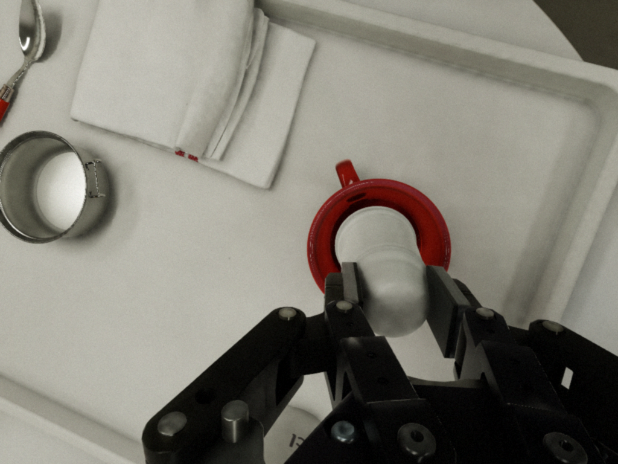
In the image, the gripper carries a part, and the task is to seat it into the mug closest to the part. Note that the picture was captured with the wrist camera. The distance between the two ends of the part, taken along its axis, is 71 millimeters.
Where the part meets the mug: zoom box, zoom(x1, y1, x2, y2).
zoom(270, 130, 510, 370)
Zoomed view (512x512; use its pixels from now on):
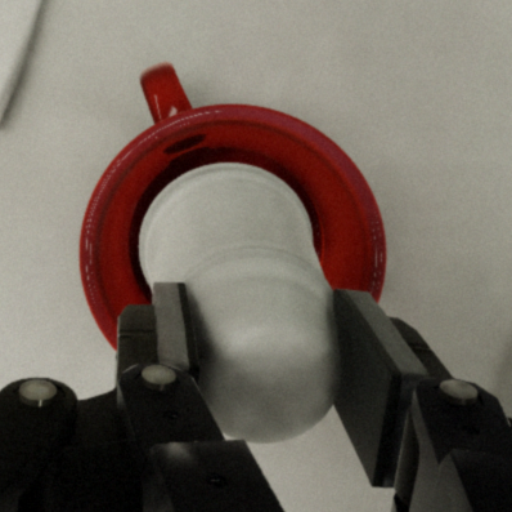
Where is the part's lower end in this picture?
(224, 244)
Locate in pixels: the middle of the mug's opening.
(229, 255)
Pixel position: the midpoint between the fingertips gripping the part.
(250, 328)
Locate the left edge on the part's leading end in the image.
(138, 247)
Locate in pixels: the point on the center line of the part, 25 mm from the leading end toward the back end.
(237, 283)
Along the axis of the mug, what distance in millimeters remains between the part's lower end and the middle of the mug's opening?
Can't tell exactly when looking along the axis: probably 17 to 42 mm. A look from the side would settle it.
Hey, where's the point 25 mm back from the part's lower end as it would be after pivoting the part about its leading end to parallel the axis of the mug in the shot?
(225, 249)
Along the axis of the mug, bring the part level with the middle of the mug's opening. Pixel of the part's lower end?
(223, 240)
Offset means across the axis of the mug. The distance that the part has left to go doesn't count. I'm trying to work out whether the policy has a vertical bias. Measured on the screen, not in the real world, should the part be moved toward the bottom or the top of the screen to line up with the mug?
Bottom
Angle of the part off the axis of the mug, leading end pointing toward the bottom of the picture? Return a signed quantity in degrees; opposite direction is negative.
-19
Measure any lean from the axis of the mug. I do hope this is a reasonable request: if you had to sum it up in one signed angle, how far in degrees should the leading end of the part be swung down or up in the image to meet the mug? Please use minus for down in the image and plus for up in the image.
-19°
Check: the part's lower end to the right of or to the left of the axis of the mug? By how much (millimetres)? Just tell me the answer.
2 mm left
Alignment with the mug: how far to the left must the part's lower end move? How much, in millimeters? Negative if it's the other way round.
-2
